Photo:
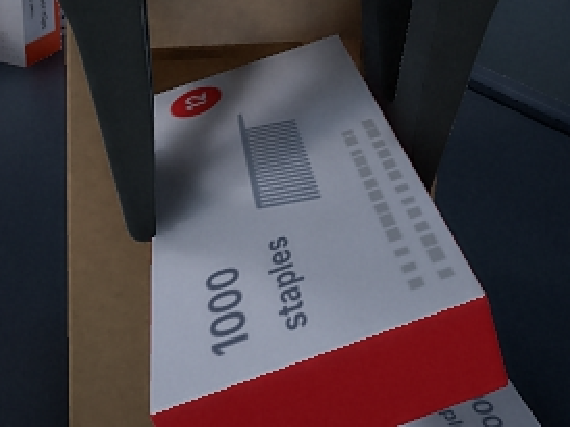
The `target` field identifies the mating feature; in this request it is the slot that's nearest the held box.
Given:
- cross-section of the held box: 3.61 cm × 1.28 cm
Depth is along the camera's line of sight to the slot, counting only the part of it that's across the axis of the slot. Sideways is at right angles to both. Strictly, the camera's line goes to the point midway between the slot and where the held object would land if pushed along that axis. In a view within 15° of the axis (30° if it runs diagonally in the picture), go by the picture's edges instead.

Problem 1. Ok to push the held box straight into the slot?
No. Tilt the held box's rear end 6° to the right, pivoting on its leading end. Turn it 20° clockwise, as seen from its rear end. Then guide it straight in.
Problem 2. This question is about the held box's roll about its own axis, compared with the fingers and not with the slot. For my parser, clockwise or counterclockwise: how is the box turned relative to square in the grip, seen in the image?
counterclockwise
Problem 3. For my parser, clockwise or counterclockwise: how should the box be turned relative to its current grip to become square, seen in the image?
clockwise
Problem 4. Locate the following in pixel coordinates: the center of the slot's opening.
[253, 89]
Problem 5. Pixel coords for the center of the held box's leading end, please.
[255, 93]
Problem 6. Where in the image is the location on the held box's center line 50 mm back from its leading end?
[304, 282]
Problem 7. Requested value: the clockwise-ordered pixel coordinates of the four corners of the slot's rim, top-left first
[143, 48], [360, 38], [353, 125], [141, 141]
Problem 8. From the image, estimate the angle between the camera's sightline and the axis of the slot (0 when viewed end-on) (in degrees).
29°
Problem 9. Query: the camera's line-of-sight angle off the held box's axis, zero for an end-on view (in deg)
28°
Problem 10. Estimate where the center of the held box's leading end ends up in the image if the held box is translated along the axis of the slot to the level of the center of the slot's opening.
[253, 88]
